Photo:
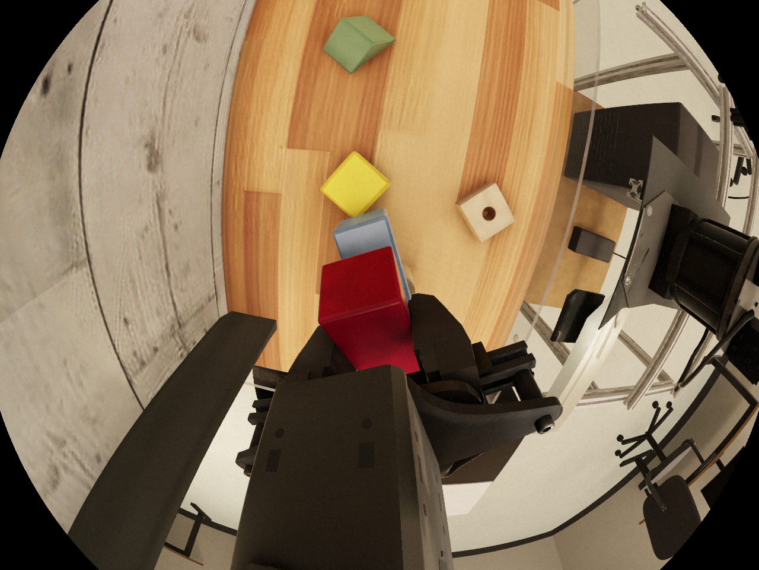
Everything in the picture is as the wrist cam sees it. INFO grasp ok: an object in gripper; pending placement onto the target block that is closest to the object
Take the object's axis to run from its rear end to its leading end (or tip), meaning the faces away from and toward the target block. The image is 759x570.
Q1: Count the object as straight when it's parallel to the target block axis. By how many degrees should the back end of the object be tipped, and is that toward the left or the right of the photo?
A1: 7°, toward the left.

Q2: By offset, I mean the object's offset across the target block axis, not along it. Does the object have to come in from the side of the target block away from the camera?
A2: Yes

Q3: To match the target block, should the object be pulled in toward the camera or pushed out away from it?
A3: Pulled in

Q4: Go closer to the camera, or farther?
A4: Closer.

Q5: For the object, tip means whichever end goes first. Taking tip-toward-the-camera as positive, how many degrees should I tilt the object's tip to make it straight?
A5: -22 degrees

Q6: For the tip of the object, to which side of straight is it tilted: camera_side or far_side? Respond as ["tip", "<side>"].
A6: ["tip", "camera_side"]

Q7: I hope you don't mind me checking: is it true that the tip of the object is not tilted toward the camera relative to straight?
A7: No
